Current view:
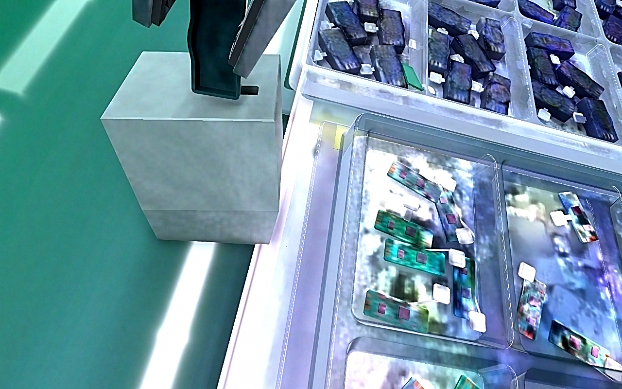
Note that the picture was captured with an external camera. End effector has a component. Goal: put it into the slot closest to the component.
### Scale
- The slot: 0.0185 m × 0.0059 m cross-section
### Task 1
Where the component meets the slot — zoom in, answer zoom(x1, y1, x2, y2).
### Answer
zoom(120, 0, 330, 210)
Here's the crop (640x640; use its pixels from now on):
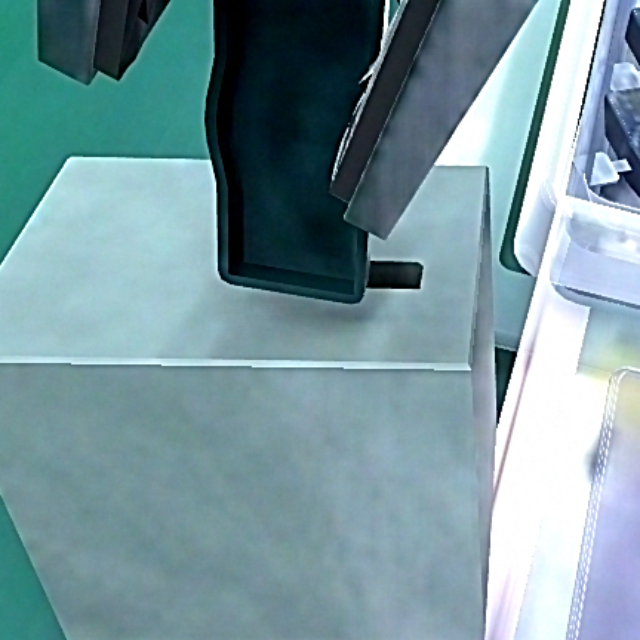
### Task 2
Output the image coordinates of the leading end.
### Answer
(295, 285)
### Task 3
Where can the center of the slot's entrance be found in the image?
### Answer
(341, 273)
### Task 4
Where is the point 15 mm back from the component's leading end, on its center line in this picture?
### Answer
(299, 145)
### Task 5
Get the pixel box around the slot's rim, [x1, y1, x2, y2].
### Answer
[255, 258, 424, 289]
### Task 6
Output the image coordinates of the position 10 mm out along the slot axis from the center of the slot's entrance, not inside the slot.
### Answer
(329, 191)
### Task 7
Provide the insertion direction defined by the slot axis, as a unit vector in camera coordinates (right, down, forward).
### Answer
[-0.03, 0.69, 0.73]
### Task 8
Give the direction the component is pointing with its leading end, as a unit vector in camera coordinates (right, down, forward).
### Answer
[-0.19, 0.75, 0.63]
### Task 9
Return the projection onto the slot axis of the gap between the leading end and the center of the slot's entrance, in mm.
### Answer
3.8
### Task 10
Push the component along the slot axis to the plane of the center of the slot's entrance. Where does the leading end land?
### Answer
(300, 315)
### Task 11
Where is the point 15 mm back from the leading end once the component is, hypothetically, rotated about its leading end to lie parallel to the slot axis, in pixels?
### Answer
(271, 149)
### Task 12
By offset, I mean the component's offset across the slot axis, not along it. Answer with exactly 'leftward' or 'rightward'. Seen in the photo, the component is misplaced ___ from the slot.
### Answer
leftward
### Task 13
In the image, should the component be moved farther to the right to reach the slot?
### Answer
Yes
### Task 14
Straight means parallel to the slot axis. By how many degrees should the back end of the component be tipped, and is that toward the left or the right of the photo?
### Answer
10°, toward the left.
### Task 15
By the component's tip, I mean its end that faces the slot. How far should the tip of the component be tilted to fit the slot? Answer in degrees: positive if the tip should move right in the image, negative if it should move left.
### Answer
+10°
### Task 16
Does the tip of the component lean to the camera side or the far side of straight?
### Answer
It leans to the camera side, by 4°.
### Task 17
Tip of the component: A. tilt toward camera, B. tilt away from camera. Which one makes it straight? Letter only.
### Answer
B
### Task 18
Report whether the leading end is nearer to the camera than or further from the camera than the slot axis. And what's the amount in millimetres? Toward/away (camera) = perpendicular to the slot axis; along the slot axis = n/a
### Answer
7.7 mm nearer
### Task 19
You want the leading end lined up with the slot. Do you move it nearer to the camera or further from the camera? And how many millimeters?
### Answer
7.7 mm further
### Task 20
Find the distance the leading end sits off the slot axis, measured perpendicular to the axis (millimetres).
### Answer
9.3
